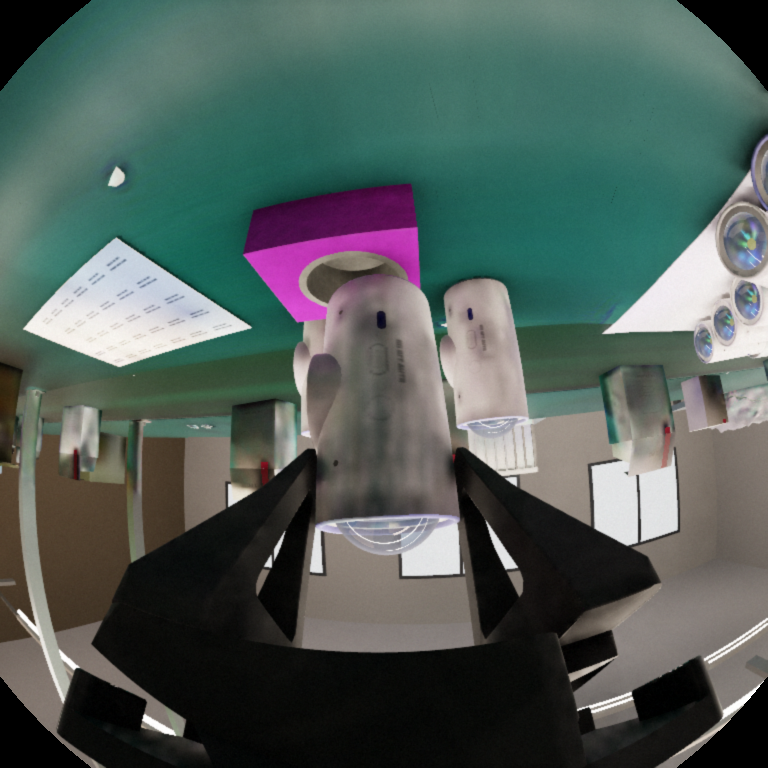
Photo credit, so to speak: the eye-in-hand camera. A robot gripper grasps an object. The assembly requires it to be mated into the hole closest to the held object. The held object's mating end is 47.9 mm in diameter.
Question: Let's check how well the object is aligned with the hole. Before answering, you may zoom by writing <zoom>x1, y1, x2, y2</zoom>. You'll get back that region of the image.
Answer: <zoom>180, 150, 640, 610</zoom>
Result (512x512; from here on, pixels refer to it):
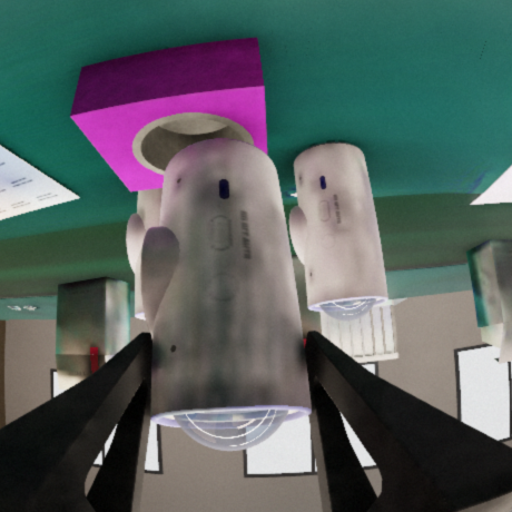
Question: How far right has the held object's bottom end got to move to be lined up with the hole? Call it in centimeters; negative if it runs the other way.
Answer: -1.19
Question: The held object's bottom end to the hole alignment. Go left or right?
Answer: Left
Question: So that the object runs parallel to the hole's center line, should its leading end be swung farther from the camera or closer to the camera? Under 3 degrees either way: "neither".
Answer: Closer
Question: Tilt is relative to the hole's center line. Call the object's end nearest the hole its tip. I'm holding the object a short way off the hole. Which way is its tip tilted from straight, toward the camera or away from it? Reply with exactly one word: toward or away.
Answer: away
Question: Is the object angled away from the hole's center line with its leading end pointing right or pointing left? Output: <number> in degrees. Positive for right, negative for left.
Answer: 0
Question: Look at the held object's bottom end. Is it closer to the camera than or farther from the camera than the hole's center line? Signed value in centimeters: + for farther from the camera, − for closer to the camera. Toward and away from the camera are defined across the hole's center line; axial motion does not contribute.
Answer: -0.83
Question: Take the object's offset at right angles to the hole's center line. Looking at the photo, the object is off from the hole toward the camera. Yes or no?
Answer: Yes
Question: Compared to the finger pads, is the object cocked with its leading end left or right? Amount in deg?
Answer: Left, 2 degrees
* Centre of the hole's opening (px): [193, 150]
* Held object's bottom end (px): [220, 180]
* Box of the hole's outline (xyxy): [141, 118, 245, 175]
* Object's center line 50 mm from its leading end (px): [225, 285]
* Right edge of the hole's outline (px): [245, 149]
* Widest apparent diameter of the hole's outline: 104 px
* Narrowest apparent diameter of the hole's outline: 57 px
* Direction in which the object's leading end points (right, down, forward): [-0.04, -0.85, 0.52]
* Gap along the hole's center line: 2.08 cm
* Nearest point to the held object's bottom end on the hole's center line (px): [193, 189]
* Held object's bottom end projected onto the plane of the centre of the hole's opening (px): [219, 139]
